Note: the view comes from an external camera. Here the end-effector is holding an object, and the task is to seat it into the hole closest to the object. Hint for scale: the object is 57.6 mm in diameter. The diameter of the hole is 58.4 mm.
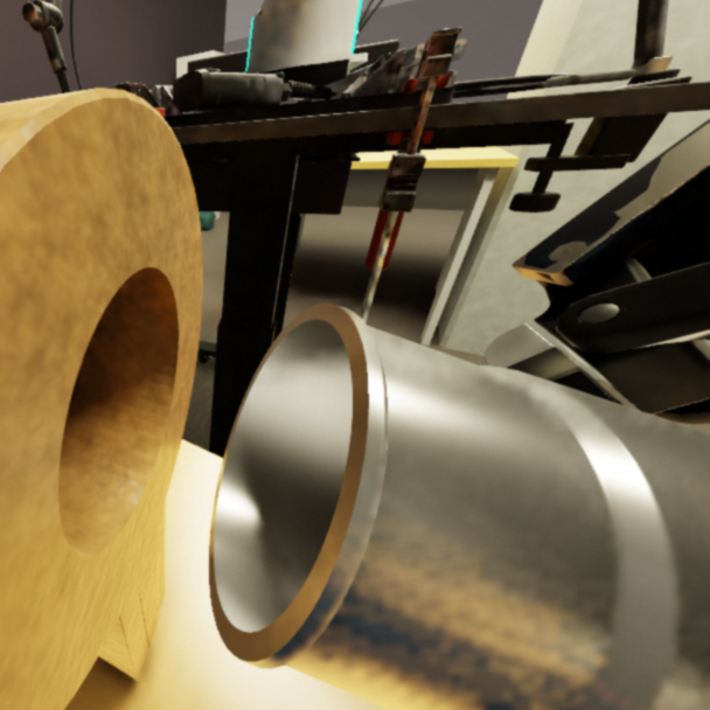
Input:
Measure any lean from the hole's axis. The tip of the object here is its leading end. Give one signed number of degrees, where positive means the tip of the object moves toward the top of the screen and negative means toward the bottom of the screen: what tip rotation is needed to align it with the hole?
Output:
-6
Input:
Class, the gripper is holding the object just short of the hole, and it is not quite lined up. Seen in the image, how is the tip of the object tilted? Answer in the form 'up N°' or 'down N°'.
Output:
up 6°
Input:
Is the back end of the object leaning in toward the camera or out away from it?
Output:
away
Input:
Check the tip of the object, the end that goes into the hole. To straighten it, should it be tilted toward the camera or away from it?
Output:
Away from it
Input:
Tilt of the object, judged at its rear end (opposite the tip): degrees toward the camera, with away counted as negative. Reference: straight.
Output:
-17°
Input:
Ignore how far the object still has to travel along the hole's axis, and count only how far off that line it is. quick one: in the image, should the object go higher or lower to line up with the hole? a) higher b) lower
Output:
a
